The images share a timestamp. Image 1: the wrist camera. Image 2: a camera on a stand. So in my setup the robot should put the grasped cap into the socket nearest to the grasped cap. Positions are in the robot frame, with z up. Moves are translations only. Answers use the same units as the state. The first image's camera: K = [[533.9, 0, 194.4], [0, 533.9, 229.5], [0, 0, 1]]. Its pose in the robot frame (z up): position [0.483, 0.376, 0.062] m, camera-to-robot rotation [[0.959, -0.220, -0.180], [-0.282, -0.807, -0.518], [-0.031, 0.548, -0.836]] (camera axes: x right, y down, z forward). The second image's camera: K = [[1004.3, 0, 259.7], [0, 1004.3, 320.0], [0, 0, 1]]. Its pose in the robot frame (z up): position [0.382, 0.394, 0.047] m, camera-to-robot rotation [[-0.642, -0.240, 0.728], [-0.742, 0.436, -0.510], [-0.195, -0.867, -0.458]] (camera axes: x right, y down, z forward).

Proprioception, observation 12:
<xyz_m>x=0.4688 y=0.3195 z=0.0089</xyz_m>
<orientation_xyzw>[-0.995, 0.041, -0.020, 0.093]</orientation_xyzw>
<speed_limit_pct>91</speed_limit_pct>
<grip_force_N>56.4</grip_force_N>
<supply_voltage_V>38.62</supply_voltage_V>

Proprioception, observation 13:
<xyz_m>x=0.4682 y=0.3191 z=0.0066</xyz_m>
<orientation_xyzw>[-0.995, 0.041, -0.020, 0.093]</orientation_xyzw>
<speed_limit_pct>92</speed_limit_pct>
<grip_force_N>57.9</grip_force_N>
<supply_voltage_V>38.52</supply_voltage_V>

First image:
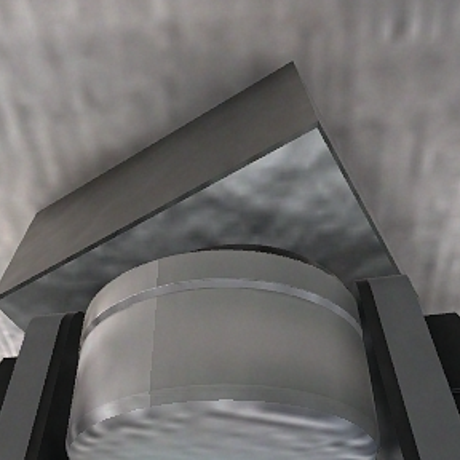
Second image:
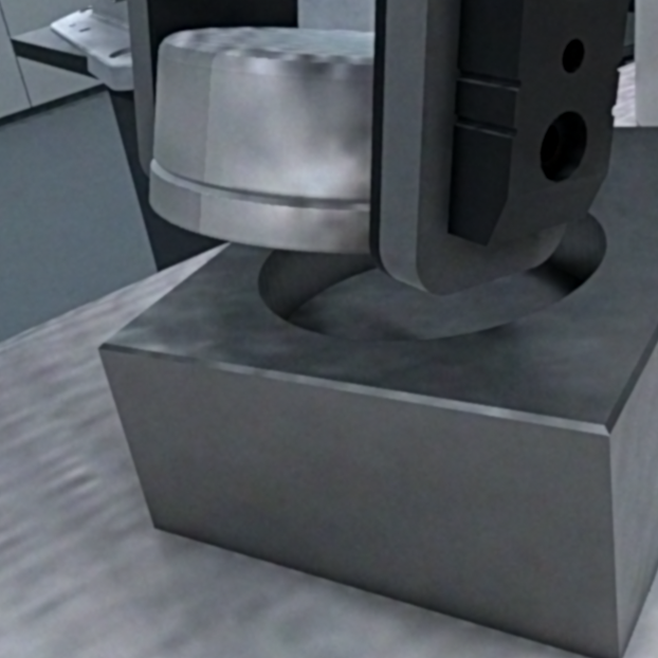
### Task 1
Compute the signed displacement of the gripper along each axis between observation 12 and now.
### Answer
x=-0.0006 y=-0.0004 z=-0.0023

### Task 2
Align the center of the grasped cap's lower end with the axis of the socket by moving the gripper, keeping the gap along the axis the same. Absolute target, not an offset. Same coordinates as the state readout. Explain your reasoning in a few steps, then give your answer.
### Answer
Now at x=0.4682 y=0.3191 z=0.0066
Move by x=-0.0008 y=-0.0157 z=0.0000
x: 0.4682 - 0.0008 = 0.4674
y: 0.3191 - 0.0157 = 0.3034
z: 0.0066 + 0.0000 = 0.0066
Final answer: x=0.4674 y=0.3034 z=0.0066

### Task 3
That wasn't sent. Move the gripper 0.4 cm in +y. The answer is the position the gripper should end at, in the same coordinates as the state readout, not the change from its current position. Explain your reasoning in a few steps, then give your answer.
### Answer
Now at x=0.4682 y=0.3191 z=0.0066
Move by x=0.0000 y=0.0040 z=0.0000
x: 0.4682 + 0.0000 = 0.4682
y: 0.3191 + 0.0040 = 0.3231
z: 0.0066 + 0.0000 = 0.0066
Final answer: x=0.4682 y=0.3231 z=0.0066
